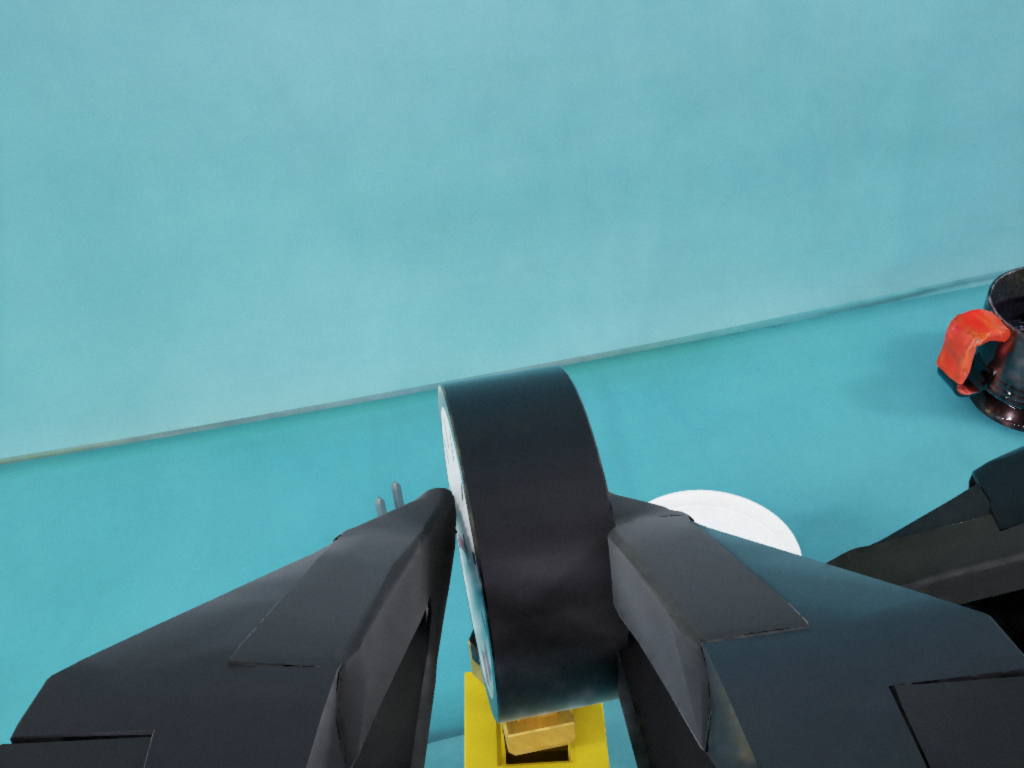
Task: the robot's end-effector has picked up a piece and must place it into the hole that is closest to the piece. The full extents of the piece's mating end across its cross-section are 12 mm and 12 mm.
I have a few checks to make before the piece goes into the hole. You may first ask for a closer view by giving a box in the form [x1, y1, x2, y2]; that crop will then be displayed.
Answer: [440, 538, 670, 768]
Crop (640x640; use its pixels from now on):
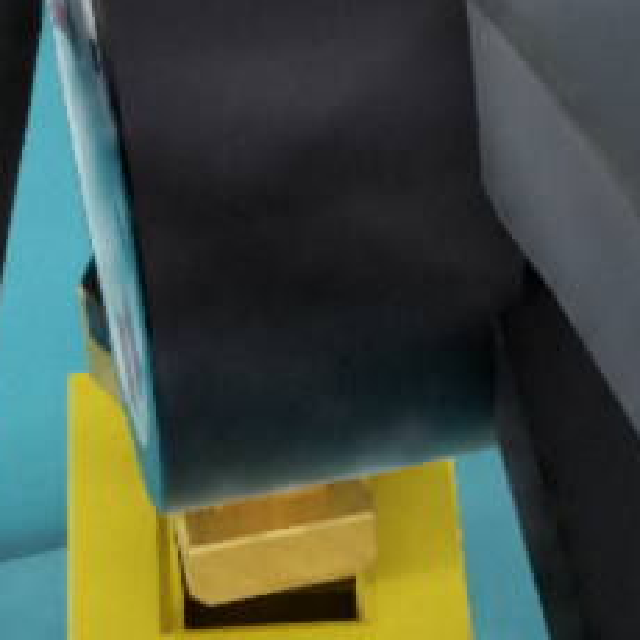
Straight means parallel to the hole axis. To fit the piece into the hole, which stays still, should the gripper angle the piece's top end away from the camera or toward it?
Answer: Angle the top end 2 degrees toward the camera.
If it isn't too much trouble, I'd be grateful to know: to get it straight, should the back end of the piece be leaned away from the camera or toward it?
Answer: Toward
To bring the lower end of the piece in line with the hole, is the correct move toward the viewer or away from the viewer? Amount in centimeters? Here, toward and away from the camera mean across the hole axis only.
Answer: 0.19 cm away
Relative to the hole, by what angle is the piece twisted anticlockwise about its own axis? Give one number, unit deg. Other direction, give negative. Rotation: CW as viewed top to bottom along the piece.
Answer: 9
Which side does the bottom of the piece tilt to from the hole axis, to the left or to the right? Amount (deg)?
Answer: 1° left
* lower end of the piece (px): [265, 523]
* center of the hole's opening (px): [263, 530]
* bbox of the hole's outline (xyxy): [162, 436, 369, 628]
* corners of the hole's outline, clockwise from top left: [162, 447], [354, 436], [369, 616], [167, 628]
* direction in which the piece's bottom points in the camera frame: [0.05, 0.76, 0.65]
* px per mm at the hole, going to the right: 15.1
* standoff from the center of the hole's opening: 0.42 cm
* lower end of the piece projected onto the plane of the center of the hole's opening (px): [268, 556]
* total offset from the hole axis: 0.19 cm
